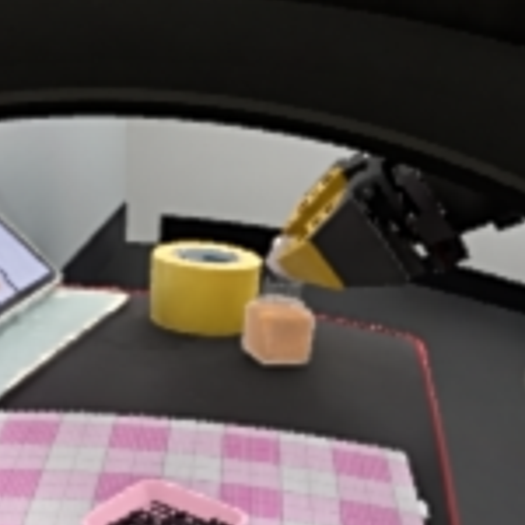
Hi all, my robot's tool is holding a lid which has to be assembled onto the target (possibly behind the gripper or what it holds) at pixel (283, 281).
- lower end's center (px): [290, 270]
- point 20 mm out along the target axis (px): [287, 251]
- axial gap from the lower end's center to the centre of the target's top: 6.5 mm
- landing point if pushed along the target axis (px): [288, 280]
